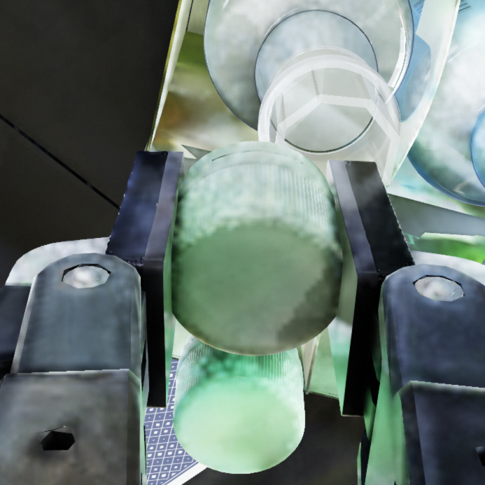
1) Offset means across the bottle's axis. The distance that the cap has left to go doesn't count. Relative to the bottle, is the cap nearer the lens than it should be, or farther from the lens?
Farther
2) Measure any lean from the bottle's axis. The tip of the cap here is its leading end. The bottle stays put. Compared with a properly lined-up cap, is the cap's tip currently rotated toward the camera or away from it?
The tip is rotated 5° toward the camera.
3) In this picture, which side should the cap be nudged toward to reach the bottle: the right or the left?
It should be nudged toward the right.
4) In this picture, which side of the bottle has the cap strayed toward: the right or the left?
It has strayed toward the left.
